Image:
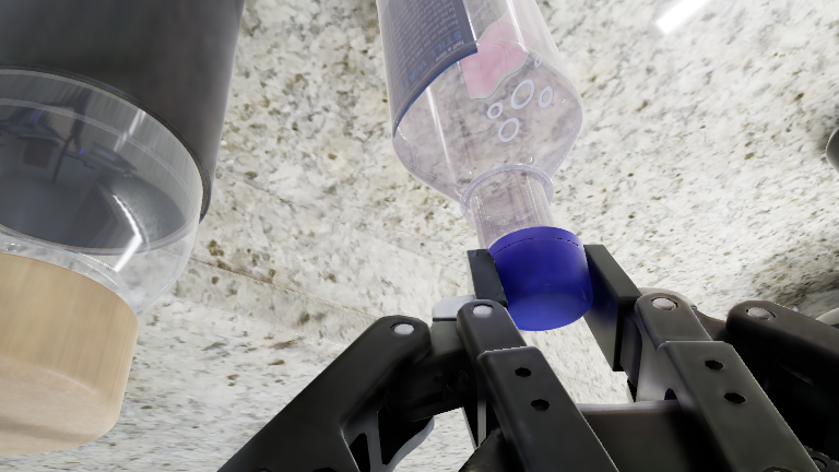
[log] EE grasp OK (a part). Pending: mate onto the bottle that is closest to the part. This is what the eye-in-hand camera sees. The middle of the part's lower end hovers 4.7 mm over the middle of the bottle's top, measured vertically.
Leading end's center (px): (533, 255)
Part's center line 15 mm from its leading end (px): (541, 297)
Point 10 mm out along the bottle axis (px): (527, 274)
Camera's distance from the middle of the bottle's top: 17.4 cm
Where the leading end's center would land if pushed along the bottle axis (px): (529, 243)

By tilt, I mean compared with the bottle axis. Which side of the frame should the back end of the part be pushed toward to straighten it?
Right

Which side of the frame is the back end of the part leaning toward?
Left

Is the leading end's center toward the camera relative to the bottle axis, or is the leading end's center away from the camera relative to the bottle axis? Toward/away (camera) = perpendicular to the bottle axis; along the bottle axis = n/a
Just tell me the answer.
Toward
